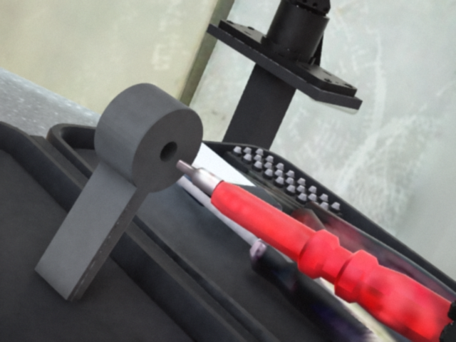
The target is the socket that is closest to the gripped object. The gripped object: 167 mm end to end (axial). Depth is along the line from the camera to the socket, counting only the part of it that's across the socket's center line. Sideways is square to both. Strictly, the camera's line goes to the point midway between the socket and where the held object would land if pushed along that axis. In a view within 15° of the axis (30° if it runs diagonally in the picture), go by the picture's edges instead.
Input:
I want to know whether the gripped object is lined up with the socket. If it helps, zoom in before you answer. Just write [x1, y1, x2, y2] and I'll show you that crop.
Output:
[130, 110, 250, 230]
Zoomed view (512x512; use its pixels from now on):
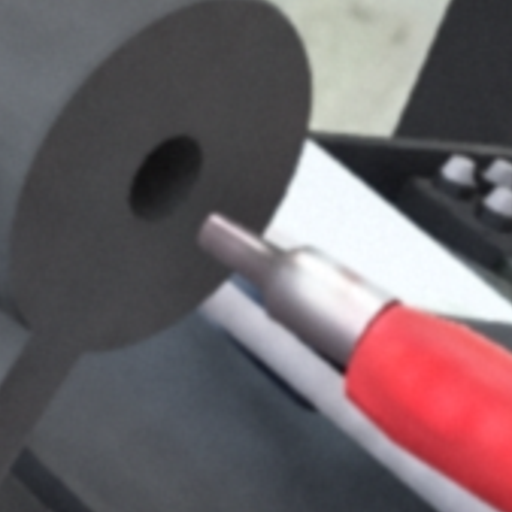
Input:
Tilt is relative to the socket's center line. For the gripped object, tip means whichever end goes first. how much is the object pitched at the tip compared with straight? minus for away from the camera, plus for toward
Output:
+10.4°
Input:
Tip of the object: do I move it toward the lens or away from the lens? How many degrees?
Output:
Away from the lens, 10.4°
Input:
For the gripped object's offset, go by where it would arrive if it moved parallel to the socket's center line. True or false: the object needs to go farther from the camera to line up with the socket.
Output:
False
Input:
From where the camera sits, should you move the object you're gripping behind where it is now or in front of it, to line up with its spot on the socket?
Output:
In front
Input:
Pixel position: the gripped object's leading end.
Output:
(208, 229)
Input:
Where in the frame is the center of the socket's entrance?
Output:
(165, 178)
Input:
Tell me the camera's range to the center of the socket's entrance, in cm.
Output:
26.1 cm
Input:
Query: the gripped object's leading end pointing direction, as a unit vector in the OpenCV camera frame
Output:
[-0.80, -0.48, 0.36]
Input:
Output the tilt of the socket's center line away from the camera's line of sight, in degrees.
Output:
54.1°
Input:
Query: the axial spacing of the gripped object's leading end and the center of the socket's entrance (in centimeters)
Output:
0.35 cm
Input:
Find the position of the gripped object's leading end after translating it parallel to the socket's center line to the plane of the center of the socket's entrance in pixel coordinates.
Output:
(179, 208)
